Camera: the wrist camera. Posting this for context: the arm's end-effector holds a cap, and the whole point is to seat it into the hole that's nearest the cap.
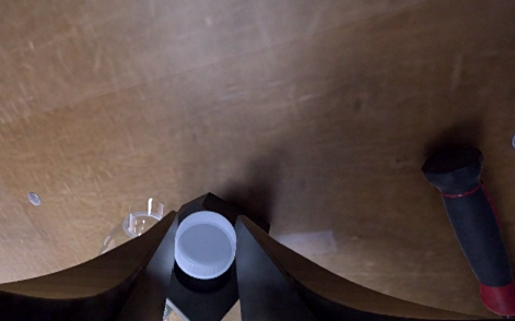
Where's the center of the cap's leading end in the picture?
(204, 248)
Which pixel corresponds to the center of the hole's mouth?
(203, 262)
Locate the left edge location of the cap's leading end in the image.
(174, 243)
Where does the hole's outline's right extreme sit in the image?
(233, 268)
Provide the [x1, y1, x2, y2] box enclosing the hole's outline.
[172, 234, 233, 293]
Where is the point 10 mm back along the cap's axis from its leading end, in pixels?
(205, 240)
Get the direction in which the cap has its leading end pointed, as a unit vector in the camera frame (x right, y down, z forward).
[-0.07, 0.46, 0.88]
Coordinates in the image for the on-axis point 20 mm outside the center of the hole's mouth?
(206, 248)
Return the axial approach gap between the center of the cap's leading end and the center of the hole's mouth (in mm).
13 mm
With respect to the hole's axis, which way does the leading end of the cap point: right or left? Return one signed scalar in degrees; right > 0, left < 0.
0
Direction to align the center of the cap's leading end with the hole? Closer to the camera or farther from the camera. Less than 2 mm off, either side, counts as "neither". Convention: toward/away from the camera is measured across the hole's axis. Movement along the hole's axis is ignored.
closer
